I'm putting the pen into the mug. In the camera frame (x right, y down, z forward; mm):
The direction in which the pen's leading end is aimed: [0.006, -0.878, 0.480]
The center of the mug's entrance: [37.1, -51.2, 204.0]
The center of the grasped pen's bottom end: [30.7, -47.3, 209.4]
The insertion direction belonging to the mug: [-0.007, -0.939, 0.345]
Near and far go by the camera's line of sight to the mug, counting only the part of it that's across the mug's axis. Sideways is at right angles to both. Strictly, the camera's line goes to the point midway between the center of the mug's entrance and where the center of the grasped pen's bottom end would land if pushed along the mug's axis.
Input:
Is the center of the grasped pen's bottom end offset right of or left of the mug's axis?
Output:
left
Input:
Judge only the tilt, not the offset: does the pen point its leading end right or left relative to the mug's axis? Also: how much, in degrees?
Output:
left, 0.9°
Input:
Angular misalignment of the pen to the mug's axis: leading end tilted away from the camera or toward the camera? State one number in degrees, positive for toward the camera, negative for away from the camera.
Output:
-8.5
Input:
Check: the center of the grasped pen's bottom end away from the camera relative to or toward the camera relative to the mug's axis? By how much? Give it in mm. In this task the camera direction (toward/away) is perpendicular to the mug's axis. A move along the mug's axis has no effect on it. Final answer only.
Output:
away, 5.1 mm
